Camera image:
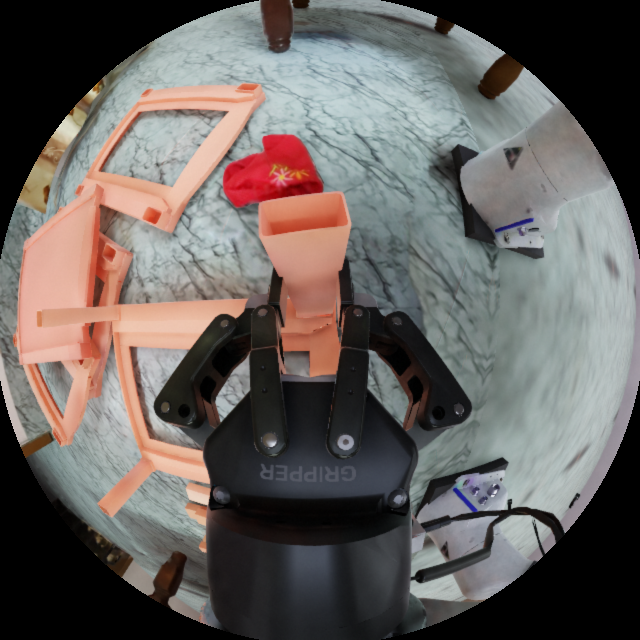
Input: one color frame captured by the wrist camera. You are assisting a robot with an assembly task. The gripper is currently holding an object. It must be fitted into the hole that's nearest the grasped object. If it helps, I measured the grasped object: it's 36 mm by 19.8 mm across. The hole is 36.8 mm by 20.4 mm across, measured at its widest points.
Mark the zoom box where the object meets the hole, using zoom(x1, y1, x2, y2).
zoom(250, 260, 370, 380)
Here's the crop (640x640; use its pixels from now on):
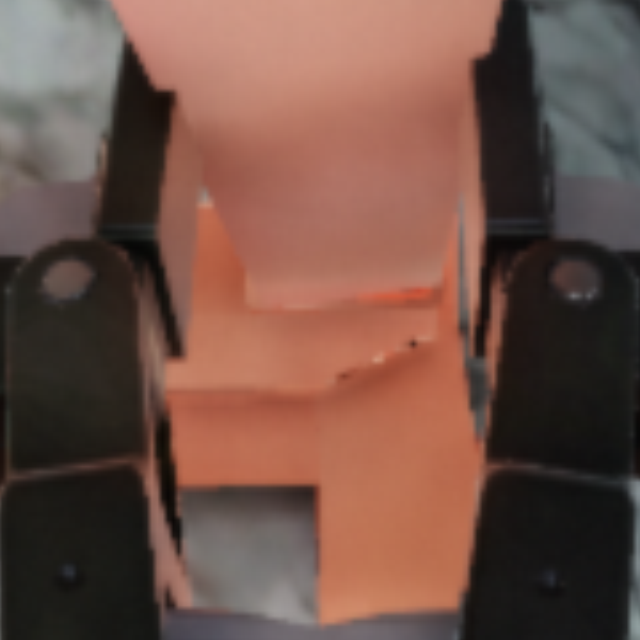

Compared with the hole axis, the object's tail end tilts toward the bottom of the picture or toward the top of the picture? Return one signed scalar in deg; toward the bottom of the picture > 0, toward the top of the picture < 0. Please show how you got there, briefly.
Leading end at (346, 248)
50 mm back along its center line: (336, 172)
If it were straight, that would be at (349, 252)
The difference has a component of 79.6 px toward the top of the picture
At about 6.38 px/mm, that's 79.6 / 6.38 = 12.5 mm
Its tail end leans asin(12.5 / 50) = 14° that way, so its leading end points toward the bottom of the picture
=> -14

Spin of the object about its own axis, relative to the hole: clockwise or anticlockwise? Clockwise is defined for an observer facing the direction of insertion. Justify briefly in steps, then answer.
Across its leading end, its midline runs from (256, 261) to (436, 236)
Matched to the hole, that would run from (255, 250) to (437, 247)
So it's rolled about 7° anticlockwise
=> anticlockwise

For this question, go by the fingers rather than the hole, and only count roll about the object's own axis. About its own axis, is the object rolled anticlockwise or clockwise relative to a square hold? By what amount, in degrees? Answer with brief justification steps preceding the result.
Across its leading end, its midline runs from (256, 261) to (436, 236)
Square in the fingers, that would run from (255, 249) to (437, 248)
So it's rolled about 8° anticlockwise
=> anticlockwise, 8°

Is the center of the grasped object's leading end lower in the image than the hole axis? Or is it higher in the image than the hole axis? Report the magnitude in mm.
higher, 0.4 mm

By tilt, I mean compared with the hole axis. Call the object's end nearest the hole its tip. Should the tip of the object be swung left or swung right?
It should be swung left.

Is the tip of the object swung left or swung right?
It's swung right.
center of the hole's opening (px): (345, 250)
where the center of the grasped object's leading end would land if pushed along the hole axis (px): (346, 248)
